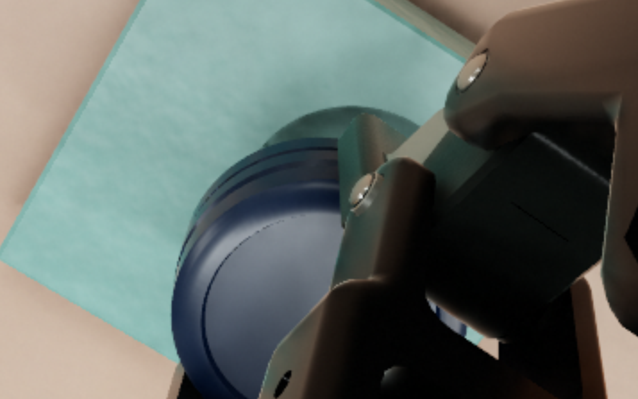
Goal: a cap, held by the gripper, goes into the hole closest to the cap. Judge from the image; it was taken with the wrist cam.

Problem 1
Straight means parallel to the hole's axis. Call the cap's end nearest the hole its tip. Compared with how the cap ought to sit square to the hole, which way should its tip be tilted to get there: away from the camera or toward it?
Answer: Toward it
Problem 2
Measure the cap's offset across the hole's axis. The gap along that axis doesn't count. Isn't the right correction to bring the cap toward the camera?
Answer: No
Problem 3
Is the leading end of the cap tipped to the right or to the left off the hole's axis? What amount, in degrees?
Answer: 7° left
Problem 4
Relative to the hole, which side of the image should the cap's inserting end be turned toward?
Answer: Right
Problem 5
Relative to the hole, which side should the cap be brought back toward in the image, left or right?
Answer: Right
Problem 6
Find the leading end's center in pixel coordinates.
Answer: (316, 261)
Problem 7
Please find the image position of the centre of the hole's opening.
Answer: (354, 214)
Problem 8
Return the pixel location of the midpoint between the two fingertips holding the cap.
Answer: (320, 269)
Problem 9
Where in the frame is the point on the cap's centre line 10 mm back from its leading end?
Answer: (319, 290)
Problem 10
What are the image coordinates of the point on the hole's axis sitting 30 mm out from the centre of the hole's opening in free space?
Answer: (342, 293)
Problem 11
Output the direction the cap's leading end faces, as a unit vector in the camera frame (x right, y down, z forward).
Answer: [-0.05, -0.29, 0.96]
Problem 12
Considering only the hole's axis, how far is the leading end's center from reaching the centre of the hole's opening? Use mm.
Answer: 30 mm
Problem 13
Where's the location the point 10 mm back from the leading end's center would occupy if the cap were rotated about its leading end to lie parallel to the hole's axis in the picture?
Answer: (310, 292)
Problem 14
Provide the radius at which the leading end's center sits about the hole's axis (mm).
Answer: 7
